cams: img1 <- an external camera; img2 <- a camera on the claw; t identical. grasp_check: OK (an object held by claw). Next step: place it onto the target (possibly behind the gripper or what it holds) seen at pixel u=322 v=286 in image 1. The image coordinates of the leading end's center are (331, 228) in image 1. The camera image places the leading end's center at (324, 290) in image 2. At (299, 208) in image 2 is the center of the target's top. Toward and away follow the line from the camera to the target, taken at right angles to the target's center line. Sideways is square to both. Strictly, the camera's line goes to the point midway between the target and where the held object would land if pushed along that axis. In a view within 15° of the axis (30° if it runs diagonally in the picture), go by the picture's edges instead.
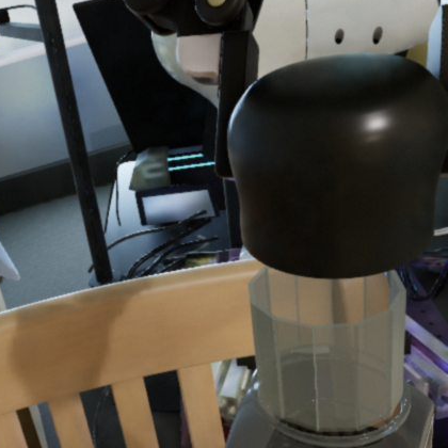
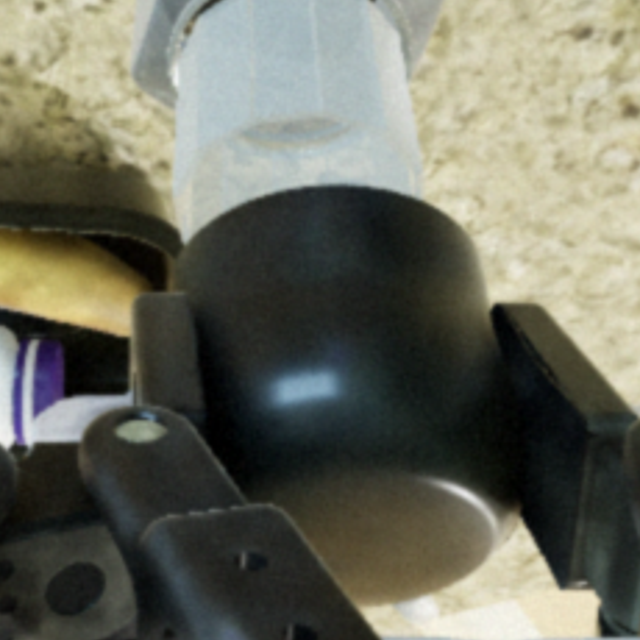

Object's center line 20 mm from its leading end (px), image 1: (331, 161)
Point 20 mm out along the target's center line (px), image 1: (320, 223)
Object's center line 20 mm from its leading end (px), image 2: (334, 405)
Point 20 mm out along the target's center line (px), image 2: (305, 301)
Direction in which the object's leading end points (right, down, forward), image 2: [0.02, -0.74, 0.67]
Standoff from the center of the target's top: 18 mm
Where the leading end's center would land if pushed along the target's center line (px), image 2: (317, 206)
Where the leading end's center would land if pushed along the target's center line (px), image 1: (333, 285)
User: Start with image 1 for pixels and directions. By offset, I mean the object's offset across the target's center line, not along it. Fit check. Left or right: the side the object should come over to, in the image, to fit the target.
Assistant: Left
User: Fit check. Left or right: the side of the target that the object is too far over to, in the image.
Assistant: Right
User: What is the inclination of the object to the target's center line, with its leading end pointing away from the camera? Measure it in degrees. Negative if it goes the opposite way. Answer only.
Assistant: 4
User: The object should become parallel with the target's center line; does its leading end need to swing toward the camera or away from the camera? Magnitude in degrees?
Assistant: Toward, 4°
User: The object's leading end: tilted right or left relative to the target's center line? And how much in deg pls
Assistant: Left, 1°
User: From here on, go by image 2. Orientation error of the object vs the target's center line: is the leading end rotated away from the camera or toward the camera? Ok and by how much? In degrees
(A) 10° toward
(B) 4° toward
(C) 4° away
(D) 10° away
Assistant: B
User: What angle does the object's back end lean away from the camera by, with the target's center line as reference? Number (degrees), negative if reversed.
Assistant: 4
